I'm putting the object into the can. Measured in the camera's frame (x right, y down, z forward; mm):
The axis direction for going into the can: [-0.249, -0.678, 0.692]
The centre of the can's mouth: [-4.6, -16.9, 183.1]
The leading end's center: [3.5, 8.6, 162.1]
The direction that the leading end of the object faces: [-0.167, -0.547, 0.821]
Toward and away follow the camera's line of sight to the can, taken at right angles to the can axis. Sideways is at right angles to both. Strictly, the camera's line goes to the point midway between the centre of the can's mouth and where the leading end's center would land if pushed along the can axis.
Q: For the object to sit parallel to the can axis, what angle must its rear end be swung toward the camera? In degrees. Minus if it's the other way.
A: -11
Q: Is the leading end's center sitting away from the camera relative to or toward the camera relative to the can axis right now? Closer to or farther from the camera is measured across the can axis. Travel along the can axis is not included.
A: away
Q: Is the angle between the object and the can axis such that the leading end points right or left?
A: right
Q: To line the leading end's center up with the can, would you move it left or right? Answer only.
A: right
